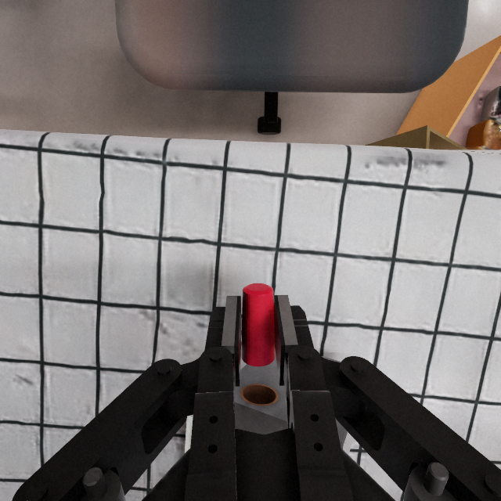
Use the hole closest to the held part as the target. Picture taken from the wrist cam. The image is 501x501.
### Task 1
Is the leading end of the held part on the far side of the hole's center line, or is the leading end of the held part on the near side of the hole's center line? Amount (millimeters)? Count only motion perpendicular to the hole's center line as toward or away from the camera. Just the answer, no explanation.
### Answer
Near side, 5.7 mm

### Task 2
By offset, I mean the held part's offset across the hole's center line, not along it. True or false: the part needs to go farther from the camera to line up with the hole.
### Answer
True

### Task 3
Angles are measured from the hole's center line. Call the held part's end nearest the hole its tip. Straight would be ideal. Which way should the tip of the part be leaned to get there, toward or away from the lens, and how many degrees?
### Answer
Toward the lens, 7°

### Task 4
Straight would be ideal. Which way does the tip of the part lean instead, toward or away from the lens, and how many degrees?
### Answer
Away from the lens, 7°
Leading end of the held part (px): x=258, y=357
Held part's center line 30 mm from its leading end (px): x=257, y=300
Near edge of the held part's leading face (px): x=257, y=367
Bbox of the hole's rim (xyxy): [242, 385, 276, 404]
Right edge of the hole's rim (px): x=276, y=396
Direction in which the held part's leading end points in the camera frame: [0.01, 0.96, 0.29]
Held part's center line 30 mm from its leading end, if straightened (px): x=264, y=298
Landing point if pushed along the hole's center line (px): x=253, y=400
